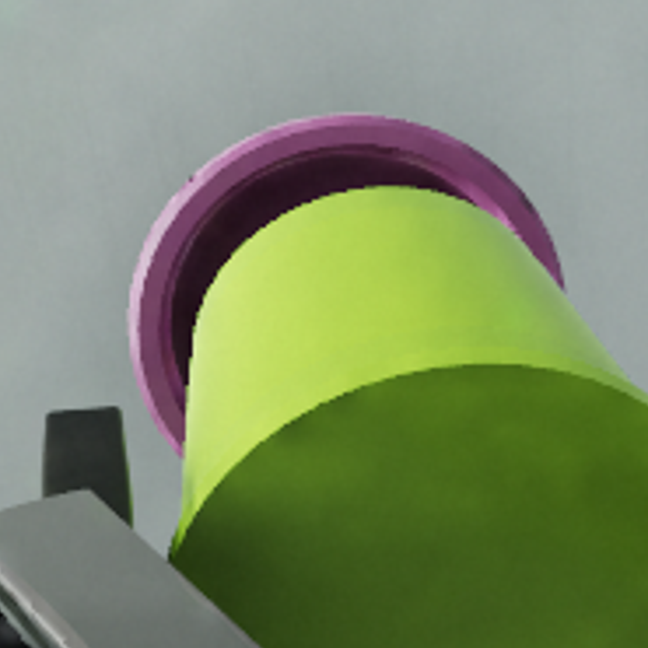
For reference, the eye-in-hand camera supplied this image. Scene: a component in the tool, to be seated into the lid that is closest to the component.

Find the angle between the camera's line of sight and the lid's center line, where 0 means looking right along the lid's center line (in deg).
13.7
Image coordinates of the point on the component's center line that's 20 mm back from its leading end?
(409, 435)
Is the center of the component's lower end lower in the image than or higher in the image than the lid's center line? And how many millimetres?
2 mm higher
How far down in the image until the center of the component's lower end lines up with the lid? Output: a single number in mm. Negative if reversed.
2
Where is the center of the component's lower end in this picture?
(371, 338)
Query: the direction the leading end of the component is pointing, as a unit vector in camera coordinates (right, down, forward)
[-0.08, -0.43, 0.90]
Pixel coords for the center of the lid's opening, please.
(351, 324)
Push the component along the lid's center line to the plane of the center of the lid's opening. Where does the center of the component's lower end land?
(341, 310)
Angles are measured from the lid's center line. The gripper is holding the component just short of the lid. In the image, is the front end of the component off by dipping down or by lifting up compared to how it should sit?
up
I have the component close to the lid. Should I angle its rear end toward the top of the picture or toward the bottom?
Top
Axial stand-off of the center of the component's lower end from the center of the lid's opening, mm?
Unclear when looking along the axis: about 16 to 37 mm. A look from the side would help.
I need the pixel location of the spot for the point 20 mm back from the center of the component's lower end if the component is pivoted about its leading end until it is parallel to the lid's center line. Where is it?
(410, 374)
